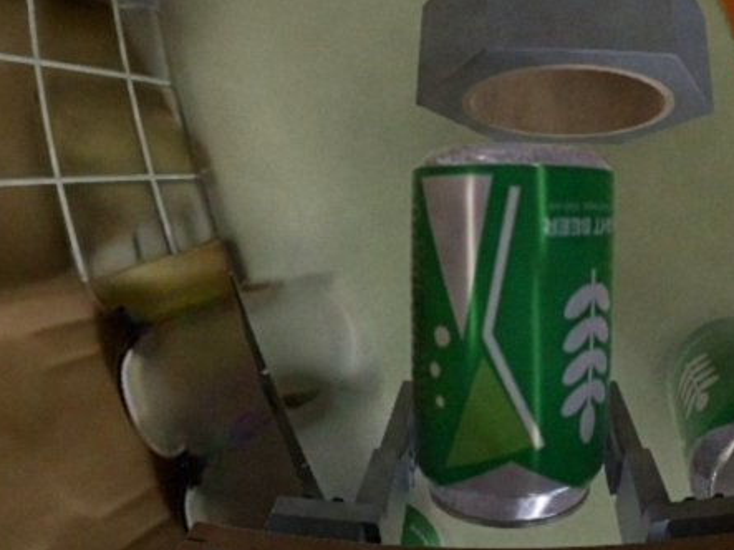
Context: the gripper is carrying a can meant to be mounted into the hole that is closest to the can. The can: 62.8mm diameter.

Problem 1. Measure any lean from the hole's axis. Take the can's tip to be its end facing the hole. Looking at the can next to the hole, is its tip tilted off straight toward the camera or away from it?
Its tip is tilted off toward the camera.

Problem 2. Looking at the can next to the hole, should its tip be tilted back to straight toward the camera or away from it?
Its tip should be tilted back away from the camera.

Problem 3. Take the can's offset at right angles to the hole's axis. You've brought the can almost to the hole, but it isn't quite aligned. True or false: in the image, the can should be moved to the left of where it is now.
False

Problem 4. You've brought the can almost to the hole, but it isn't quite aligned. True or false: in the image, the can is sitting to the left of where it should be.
True

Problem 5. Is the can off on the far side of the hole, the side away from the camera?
No

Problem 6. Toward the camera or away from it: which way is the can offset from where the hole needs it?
Toward

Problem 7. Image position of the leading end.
(512, 151)

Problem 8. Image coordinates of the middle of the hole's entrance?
(568, 106)

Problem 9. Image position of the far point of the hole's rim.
(564, 134)

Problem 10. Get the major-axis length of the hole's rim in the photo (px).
195 px

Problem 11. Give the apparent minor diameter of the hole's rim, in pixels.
66 px

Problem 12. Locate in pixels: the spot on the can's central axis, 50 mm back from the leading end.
(511, 312)

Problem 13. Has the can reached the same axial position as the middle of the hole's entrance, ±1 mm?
No

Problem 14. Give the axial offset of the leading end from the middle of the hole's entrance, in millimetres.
19 mm

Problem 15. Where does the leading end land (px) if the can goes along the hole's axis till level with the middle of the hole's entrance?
(513, 94)

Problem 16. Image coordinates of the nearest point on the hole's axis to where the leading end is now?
(568, 160)
